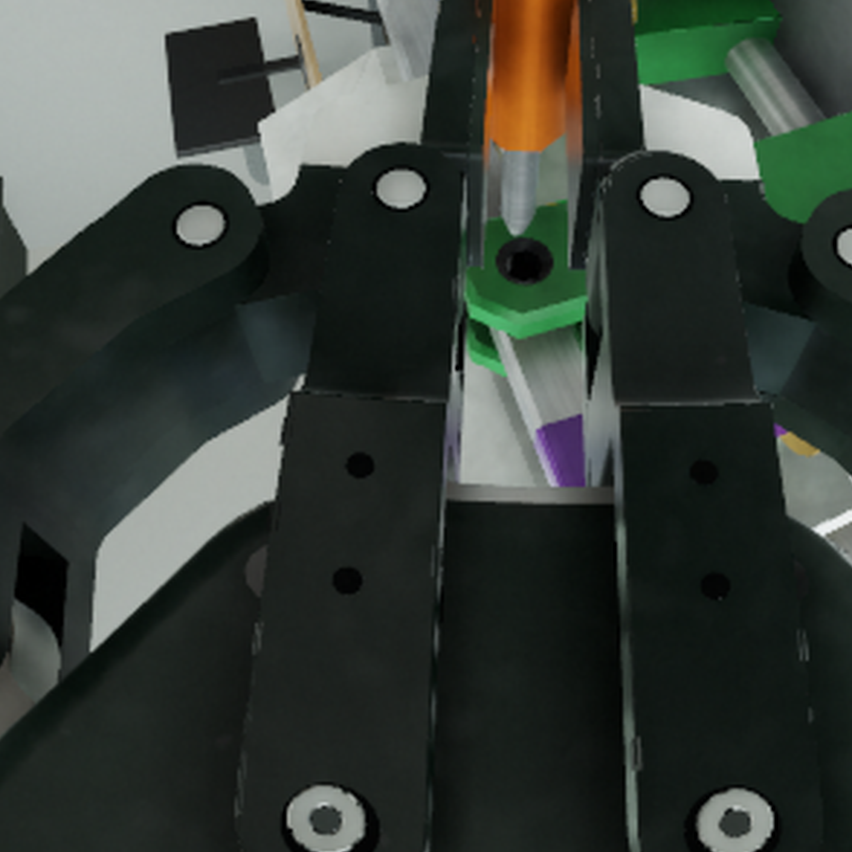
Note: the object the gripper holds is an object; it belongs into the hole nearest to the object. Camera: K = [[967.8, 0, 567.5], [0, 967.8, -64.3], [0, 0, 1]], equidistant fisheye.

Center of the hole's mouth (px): (524, 261)
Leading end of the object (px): (517, 228)
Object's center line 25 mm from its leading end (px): (521, 148)
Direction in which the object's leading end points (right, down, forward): [-0.07, 0.75, 0.66]
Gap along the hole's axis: 0.7 cm
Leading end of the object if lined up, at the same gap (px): (526, 239)
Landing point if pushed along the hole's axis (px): (515, 250)

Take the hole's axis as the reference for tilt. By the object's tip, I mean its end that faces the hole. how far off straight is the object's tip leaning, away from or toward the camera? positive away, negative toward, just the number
+2.9°

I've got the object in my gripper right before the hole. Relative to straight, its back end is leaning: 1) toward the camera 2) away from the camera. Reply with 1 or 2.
1

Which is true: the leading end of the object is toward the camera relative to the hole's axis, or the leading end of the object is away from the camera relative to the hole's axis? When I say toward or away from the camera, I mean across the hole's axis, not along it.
Away

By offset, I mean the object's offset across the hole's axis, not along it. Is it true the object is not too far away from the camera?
No

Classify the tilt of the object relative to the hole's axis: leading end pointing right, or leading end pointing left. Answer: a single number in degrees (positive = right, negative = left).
+0.4

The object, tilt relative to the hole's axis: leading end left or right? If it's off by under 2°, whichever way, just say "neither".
neither
